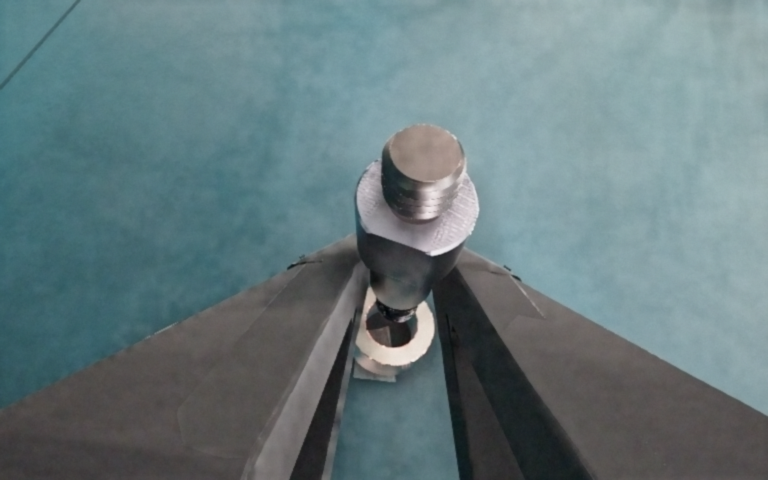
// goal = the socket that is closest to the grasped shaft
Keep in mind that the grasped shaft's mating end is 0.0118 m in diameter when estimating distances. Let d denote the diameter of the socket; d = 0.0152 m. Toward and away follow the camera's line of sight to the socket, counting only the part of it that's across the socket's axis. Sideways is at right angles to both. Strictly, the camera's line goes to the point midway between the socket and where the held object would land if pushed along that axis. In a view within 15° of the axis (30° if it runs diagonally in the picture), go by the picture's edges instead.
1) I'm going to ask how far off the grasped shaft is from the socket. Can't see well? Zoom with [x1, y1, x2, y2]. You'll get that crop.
[320, 180, 530, 390]
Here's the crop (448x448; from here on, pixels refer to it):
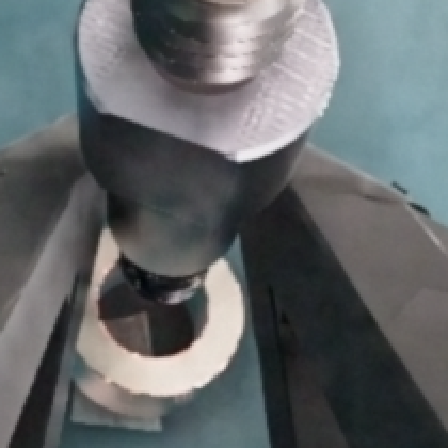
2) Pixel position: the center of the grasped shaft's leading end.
(164, 263)
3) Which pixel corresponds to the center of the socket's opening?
(153, 302)
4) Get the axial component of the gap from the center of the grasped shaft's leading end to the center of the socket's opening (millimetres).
7.1
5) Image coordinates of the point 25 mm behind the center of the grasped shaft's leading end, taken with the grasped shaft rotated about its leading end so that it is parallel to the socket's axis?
(204, 164)
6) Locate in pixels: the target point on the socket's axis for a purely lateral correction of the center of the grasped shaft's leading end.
(162, 281)
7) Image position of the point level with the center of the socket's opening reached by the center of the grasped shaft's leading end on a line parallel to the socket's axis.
(155, 286)
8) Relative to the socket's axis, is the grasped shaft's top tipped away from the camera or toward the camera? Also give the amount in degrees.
10° toward
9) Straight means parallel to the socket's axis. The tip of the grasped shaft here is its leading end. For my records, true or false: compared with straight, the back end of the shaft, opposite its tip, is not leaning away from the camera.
True
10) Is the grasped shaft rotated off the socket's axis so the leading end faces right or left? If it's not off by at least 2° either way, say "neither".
Right
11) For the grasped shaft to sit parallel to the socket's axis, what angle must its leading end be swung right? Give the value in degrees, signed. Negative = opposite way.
-3
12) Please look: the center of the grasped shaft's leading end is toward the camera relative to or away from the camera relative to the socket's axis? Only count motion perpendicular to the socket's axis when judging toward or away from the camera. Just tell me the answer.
Away
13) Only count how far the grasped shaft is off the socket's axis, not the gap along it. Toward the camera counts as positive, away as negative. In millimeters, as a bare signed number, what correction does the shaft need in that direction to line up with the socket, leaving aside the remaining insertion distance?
2.4
